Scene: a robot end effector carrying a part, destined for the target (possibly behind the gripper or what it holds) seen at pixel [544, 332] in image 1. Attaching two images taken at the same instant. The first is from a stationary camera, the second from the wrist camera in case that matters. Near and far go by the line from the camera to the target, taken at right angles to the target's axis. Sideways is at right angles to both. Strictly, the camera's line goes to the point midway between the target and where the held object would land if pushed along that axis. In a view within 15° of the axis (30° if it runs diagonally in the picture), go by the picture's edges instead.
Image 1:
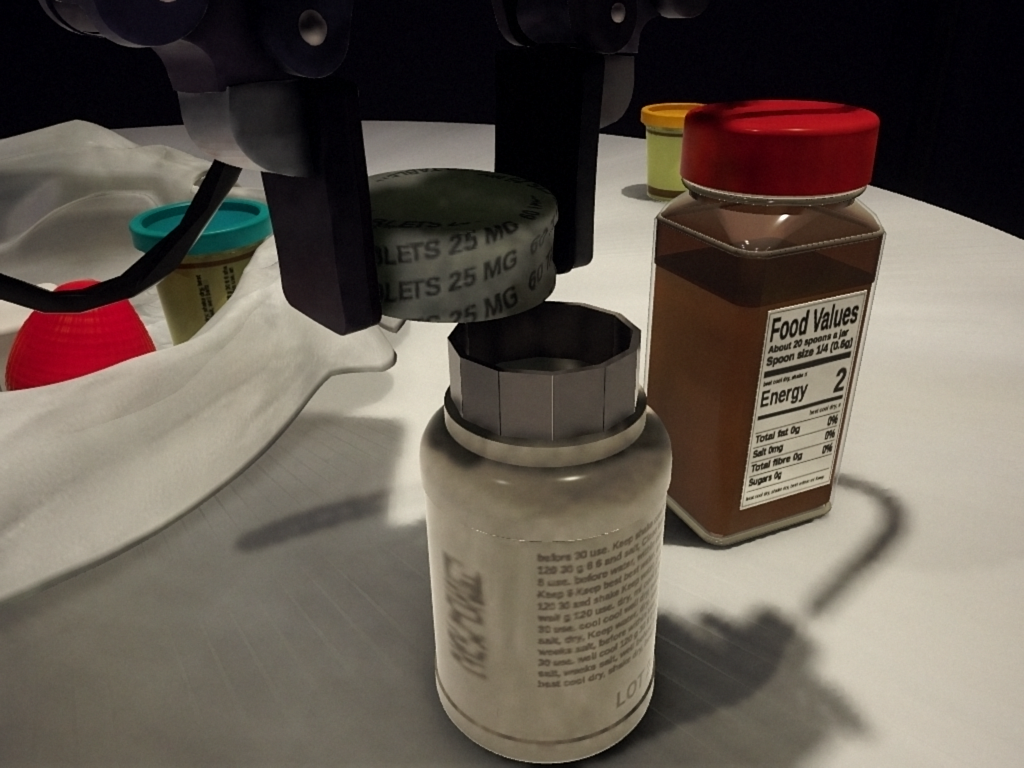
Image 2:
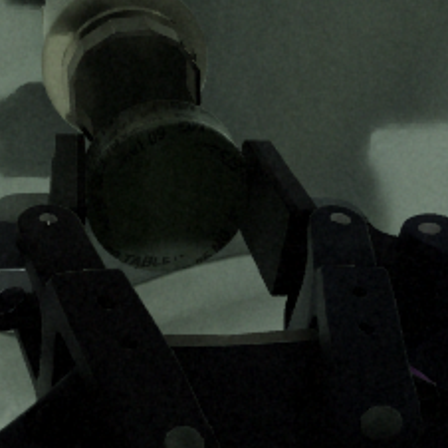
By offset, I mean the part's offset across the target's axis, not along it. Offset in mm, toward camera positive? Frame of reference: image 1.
-10 mm

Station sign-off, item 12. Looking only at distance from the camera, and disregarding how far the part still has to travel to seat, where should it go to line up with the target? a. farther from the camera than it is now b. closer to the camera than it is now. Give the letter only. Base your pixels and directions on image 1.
b

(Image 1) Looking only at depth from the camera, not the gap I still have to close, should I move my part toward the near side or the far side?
Toward the near side.

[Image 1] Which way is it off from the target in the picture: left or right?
Left

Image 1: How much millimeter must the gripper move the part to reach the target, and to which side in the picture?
17 mm to the right

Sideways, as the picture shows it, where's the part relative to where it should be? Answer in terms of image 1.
Too far left

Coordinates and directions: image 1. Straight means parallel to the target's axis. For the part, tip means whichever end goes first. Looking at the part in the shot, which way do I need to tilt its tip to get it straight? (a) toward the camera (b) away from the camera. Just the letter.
a

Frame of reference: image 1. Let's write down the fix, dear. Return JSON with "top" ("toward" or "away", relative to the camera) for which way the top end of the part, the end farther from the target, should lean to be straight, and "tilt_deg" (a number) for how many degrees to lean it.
{"top": "away", "tilt_deg": 2}

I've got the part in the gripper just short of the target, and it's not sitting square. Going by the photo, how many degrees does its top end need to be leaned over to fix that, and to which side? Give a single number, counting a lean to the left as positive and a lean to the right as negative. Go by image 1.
3°

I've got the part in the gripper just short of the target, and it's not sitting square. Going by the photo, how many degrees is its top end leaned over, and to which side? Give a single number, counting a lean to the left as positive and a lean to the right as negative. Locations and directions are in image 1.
-3°
